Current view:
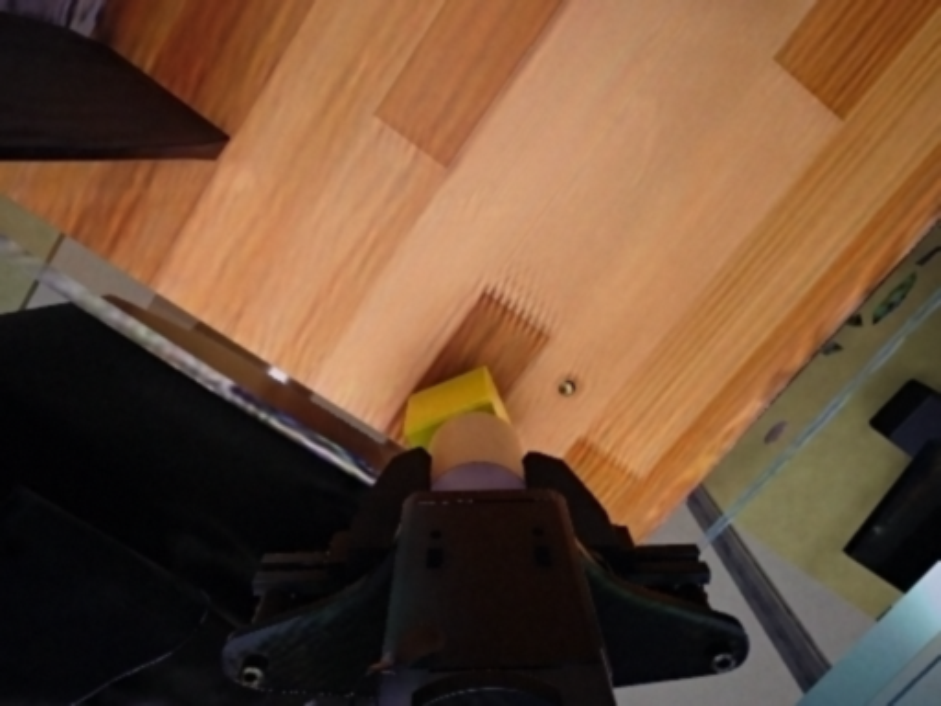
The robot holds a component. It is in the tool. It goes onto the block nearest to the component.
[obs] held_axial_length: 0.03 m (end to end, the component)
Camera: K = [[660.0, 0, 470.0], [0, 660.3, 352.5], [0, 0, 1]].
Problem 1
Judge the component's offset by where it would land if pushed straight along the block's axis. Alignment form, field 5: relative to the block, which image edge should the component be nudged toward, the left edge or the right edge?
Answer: Left edge

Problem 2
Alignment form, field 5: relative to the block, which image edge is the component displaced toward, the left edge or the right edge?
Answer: Right edge

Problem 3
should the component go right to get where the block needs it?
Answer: no

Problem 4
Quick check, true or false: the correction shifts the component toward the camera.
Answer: False
